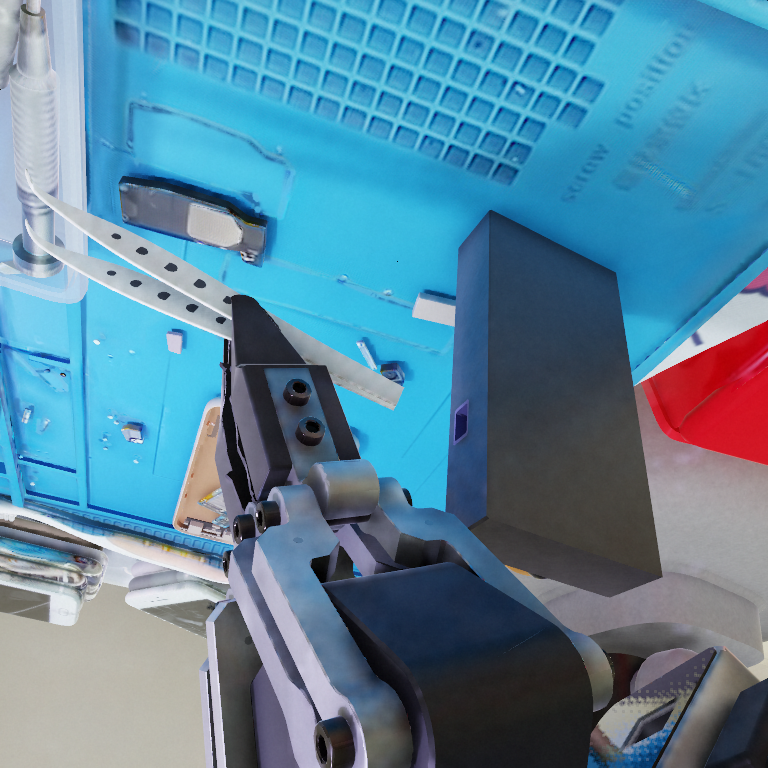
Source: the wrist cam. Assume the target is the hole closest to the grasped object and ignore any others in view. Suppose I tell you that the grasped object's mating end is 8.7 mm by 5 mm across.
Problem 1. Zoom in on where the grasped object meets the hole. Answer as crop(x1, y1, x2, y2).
crop(330, 290, 570, 530)
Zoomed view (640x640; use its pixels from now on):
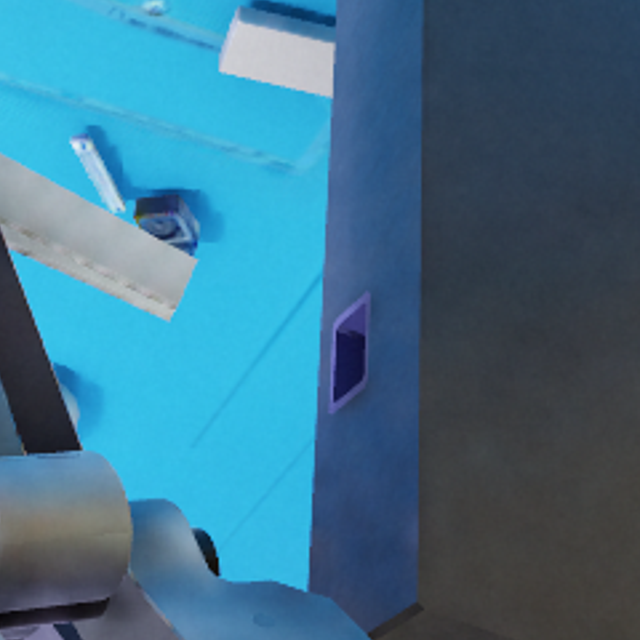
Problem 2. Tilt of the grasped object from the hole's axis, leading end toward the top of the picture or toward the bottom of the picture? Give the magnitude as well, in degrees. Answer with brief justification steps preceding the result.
Leading end at [183, 290]
10 mm back along its center line: [90, 243]
If it were straight, that would be at [90, 254]
The difference has a component of 10.3 px toward the top of the picture
At about 10.49 px/mm, that's 10.3 / 10.49 = 1.0 mm
Its rear end leans asin(1.0 / 10) = 6° that way, so its leading end points toward the bottom of the picture
=> 6° down
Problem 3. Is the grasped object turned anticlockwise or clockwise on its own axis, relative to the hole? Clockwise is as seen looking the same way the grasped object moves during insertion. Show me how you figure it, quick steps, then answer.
Across its leading end, its midline runs from [177, 300] to [189, 280]
Matched to the hole, that would run from [178, 298] to [188, 282]
So it's rolled about 9° anticlockwise
=> anticlockwise
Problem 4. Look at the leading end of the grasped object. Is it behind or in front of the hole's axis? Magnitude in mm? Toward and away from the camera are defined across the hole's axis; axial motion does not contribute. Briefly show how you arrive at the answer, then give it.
Leading end at [183, 290], hole at [349, 352]
Gap along the axis ≈ 18.8 mm
Pushed straight in, it lands at [349, 354]
Its miss has a component of 0.8 px toward the viewer
Scale that way ≈ 4.31 px/mm
Offset = 0.8 / 4.31 = 0.2 mm
=> 0.2 mm in front
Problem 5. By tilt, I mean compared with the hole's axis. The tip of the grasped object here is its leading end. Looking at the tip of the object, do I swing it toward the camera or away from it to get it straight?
Away
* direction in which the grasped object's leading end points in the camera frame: [0.89, 0.45, 0.02]
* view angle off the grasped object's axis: 87°
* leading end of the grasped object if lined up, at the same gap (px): [183, 288]
